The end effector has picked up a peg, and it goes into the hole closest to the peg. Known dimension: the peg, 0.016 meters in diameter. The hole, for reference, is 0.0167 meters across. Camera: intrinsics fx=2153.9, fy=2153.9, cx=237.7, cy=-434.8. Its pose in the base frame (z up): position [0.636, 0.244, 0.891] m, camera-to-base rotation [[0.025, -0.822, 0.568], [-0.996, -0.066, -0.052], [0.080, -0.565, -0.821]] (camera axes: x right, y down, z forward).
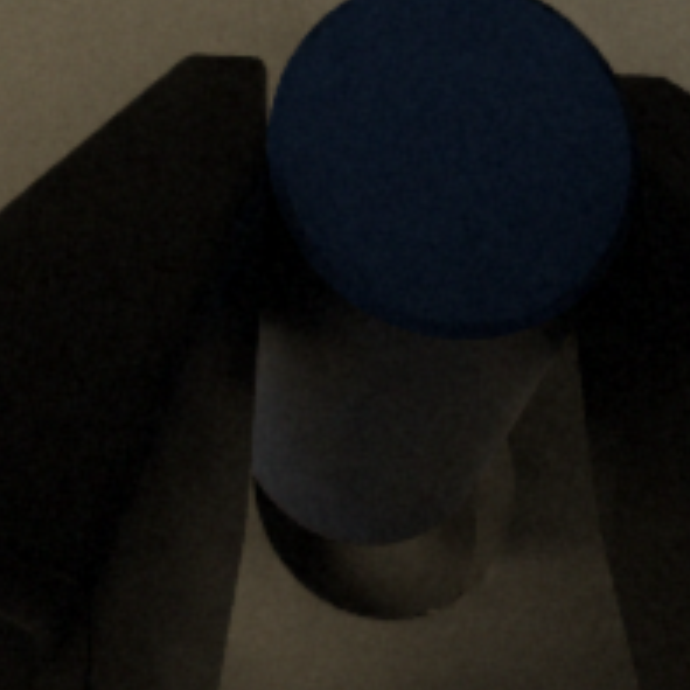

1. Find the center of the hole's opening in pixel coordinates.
(384, 474)
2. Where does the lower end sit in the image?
(365, 406)
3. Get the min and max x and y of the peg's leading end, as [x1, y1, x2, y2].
[235, 275, 494, 546]
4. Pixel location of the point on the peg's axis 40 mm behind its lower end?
(432, 208)
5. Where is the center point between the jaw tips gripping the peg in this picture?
(387, 166)
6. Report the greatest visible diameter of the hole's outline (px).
278 px
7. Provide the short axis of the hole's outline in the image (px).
253 px
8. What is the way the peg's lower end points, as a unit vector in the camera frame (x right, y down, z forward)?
[-0.03, 0.55, 0.83]
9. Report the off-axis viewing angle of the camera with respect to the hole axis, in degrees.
14°
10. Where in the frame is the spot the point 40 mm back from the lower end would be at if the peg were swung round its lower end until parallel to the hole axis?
(475, 196)
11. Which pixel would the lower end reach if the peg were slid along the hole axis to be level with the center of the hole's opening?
(346, 441)
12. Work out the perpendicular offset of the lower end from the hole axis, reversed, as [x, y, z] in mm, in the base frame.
[-2.0, -2.4, 0.0]
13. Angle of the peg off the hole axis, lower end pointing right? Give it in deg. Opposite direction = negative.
+3
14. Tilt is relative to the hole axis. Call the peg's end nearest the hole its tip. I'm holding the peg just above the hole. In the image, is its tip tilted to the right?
Yes
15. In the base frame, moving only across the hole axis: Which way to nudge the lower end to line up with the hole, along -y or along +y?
-y
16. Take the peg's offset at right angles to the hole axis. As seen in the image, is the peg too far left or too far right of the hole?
Too far left
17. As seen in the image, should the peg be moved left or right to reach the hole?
Right
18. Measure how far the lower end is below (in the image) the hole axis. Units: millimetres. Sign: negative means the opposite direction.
-2
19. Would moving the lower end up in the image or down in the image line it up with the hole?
Down
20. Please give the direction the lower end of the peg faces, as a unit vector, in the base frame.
[0.02, -0.05, -1.00]
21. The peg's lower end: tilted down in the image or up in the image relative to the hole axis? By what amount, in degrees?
Up, 1°
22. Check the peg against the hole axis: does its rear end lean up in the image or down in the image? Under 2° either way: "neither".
neither
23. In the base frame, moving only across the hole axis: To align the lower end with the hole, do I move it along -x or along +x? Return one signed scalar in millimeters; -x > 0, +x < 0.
+2
